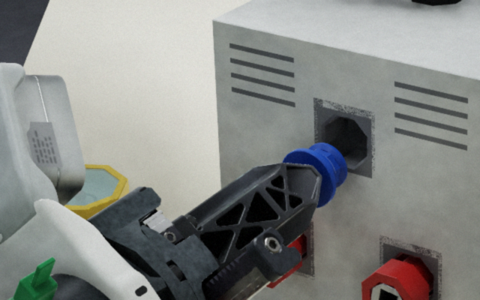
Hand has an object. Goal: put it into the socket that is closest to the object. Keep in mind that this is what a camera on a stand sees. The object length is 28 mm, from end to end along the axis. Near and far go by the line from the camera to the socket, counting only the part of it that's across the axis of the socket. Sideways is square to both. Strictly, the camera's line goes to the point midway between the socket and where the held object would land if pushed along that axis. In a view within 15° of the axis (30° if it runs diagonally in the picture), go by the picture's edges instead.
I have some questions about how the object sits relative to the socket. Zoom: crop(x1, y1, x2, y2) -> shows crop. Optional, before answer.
crop(240, 70, 400, 230)
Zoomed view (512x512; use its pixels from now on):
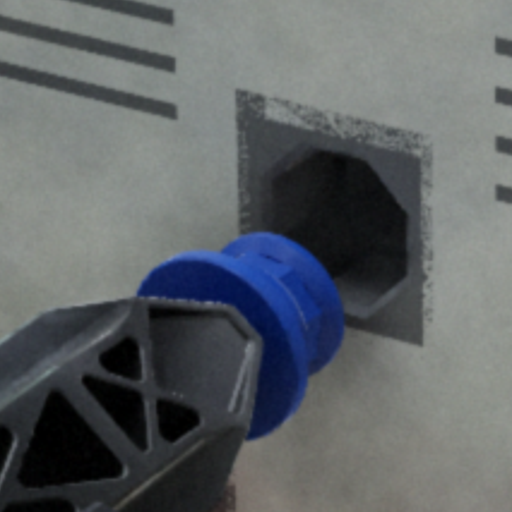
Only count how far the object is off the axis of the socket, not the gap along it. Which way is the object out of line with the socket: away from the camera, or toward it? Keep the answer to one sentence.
It is out of line away from the camera.
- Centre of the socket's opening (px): (335, 228)
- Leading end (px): (288, 297)
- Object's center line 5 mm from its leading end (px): (264, 314)
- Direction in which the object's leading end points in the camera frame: [0.59, -0.39, 0.71]
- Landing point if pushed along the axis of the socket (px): (325, 274)
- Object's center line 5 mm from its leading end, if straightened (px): (263, 313)
